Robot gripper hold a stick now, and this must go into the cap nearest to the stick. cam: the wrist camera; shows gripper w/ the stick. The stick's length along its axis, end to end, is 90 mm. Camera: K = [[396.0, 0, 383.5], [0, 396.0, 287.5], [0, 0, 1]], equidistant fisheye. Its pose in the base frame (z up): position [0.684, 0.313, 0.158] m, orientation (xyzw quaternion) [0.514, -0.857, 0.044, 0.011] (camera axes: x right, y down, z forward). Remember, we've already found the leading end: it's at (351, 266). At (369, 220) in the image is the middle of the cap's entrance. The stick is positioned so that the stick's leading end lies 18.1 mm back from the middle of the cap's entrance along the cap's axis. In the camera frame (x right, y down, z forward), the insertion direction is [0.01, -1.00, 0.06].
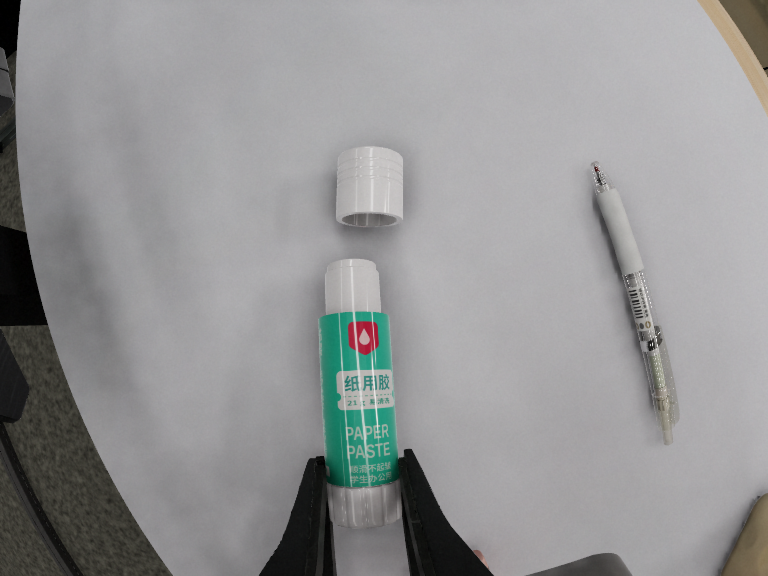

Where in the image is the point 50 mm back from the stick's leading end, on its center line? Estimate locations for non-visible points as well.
(358, 406)
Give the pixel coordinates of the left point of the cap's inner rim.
(341, 219)
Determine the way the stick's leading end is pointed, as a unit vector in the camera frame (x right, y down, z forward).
[-0.06, -0.96, 0.26]
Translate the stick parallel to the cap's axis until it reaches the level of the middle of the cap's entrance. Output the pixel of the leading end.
(352, 218)
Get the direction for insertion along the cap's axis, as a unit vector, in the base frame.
[0.88, -0.48, 0.00]
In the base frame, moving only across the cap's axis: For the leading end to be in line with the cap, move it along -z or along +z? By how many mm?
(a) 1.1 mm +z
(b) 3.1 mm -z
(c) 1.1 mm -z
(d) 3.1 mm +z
b
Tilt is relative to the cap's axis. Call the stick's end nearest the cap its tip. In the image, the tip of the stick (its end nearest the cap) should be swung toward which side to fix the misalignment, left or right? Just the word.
right
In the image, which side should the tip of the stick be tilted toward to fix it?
Right
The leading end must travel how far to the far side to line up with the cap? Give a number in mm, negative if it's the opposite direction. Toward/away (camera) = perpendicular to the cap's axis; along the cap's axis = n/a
+3.1
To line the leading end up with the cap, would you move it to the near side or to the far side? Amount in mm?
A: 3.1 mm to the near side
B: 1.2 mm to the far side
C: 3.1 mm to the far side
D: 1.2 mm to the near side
C
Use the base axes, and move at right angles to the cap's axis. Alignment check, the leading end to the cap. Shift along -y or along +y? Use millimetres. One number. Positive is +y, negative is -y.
-5.6
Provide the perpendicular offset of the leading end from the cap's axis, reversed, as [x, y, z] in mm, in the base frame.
[-3.0, -5.6, -3.1]
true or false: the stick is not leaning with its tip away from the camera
false
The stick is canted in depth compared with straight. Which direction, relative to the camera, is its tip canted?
Away from the camera
